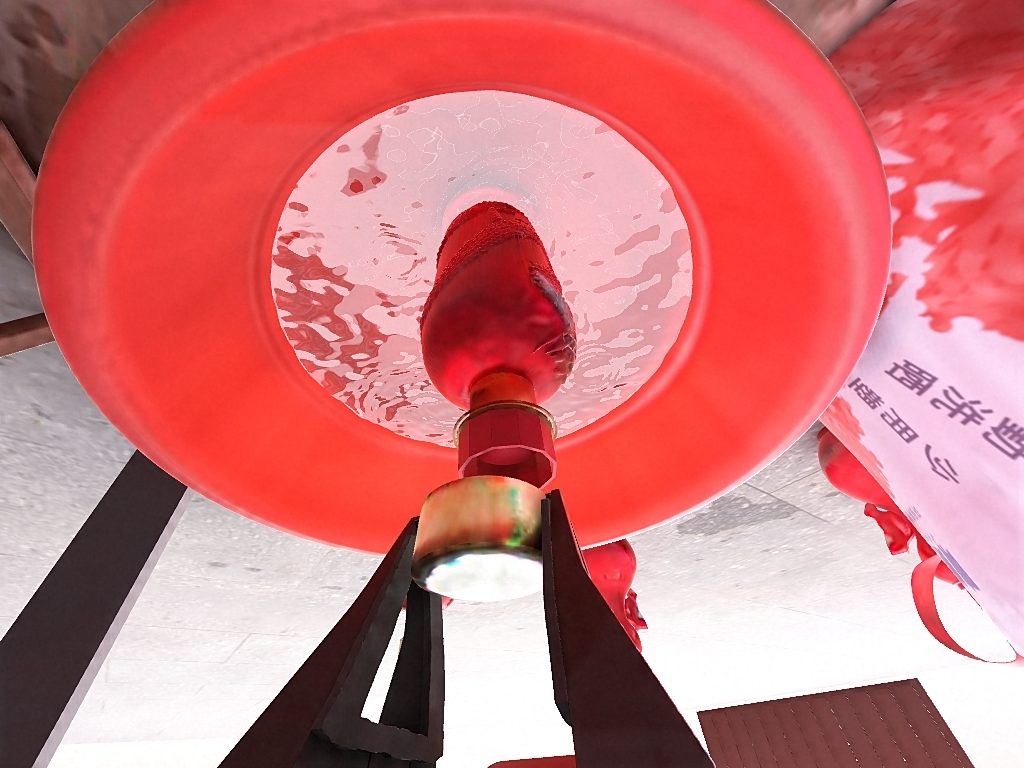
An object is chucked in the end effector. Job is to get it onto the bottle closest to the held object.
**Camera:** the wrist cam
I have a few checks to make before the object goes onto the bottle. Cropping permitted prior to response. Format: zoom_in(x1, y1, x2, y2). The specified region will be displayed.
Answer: zoom_in(350, 390, 590, 630)
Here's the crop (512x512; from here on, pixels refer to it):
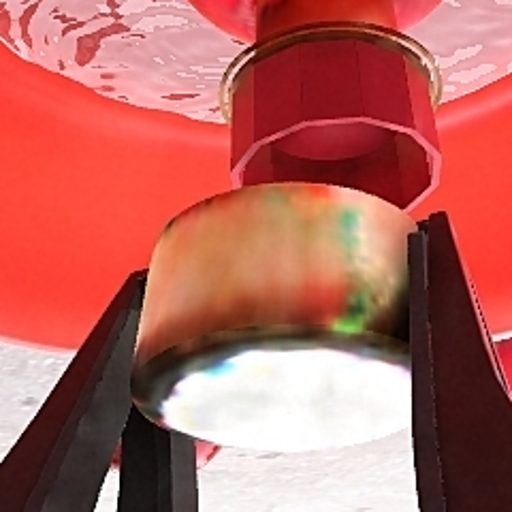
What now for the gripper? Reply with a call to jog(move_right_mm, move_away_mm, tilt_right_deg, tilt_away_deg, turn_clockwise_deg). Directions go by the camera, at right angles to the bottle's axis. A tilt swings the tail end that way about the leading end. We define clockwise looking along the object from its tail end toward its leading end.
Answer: jog(8.8, 7.1, 2, 3, 0)
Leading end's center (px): (291, 258)
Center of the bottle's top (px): (336, 179)
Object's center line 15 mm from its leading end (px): (291, 347)
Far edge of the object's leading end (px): (297, 320)
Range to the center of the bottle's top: 16.1 cm
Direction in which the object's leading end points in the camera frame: [-0.05, -0.68, 0.73]
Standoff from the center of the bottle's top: 18 mm
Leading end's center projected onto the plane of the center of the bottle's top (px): (288, 162)
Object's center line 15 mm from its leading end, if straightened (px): (294, 349)
